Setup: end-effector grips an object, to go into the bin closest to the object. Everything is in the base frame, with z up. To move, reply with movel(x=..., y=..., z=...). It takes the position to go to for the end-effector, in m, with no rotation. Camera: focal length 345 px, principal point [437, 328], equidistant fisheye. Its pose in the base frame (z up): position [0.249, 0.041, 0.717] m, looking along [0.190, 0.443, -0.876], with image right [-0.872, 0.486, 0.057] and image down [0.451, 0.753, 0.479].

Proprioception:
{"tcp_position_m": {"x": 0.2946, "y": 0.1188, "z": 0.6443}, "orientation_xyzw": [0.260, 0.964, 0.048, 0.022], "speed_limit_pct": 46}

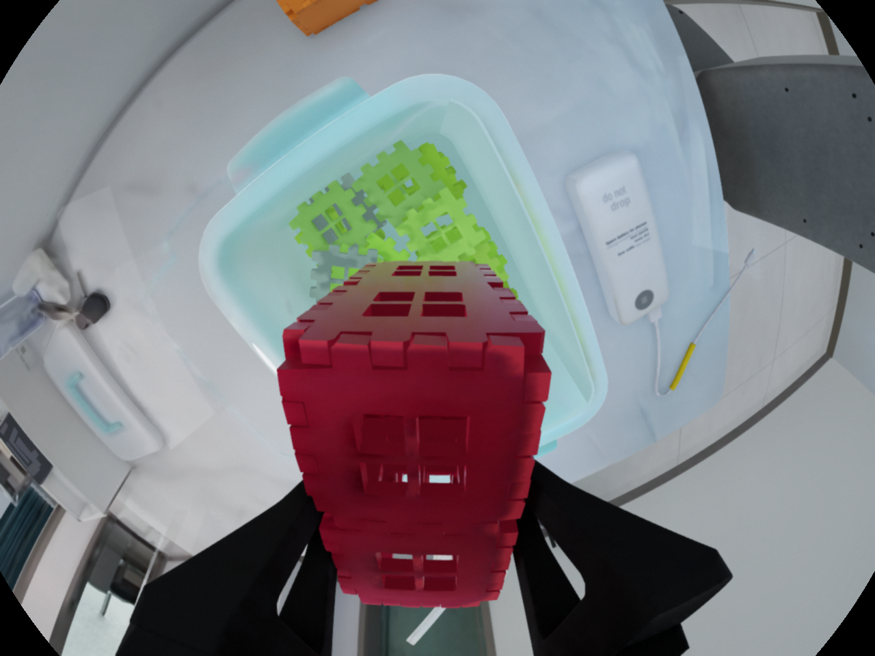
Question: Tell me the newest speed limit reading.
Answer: 46%

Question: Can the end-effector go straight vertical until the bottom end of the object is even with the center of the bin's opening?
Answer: movel(x=0.2946, y=0.1188, z=0.6278)

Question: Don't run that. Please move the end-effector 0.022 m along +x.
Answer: movel(x=0.3166, y=0.1188, z=0.6443)
